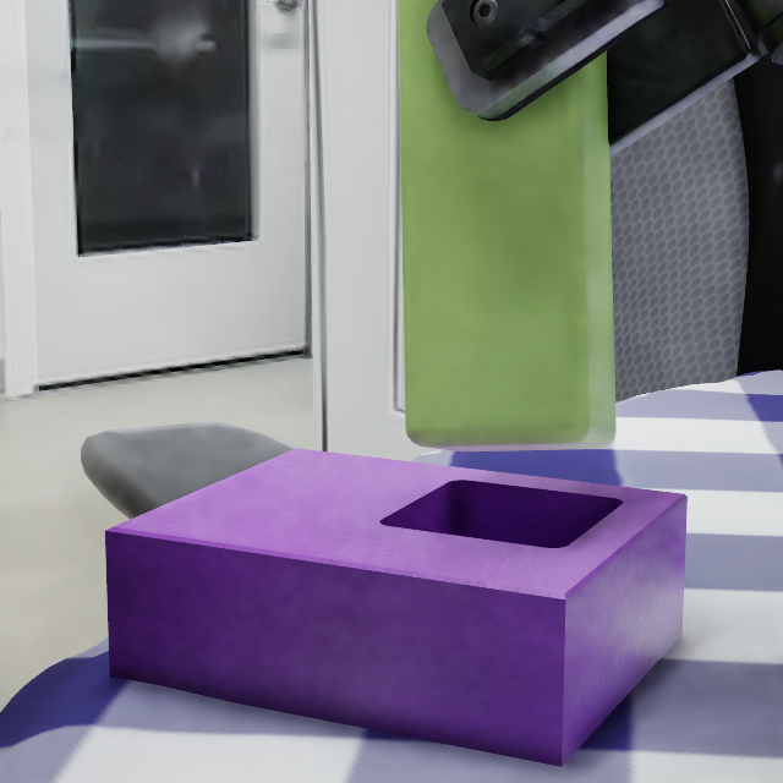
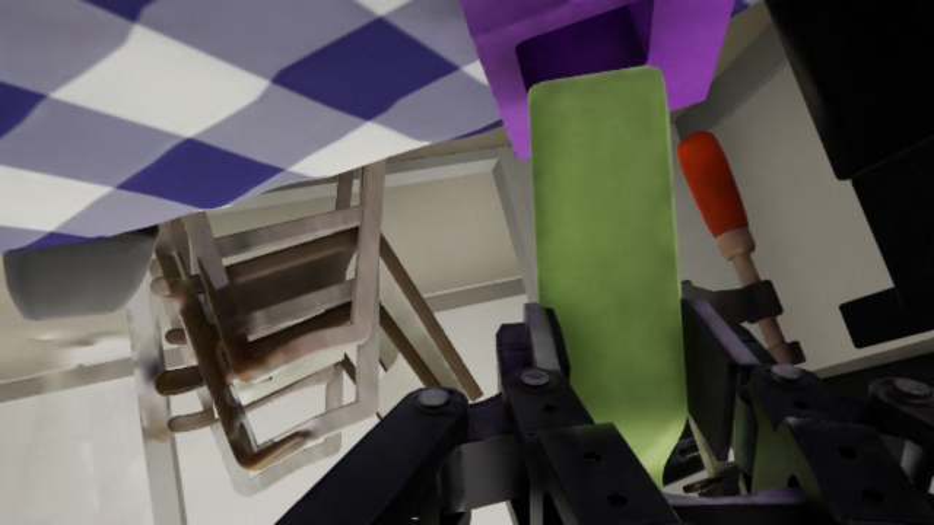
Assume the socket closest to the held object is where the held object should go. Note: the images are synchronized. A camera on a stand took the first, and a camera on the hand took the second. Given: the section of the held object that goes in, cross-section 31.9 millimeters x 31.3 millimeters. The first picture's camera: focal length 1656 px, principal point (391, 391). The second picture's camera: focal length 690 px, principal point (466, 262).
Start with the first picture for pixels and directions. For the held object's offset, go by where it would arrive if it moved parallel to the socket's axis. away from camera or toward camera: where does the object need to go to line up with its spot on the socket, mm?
away from camera, 1.1 mm
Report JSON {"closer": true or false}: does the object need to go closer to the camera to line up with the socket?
{"closer": false}
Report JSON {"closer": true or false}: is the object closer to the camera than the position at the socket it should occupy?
{"closer": true}
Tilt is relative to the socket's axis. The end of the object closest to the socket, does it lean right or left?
It leans right.
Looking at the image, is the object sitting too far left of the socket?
No
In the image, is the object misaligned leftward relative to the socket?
No
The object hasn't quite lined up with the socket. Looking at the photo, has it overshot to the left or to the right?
It has overshot to the right.
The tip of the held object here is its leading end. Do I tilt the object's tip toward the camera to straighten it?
No.
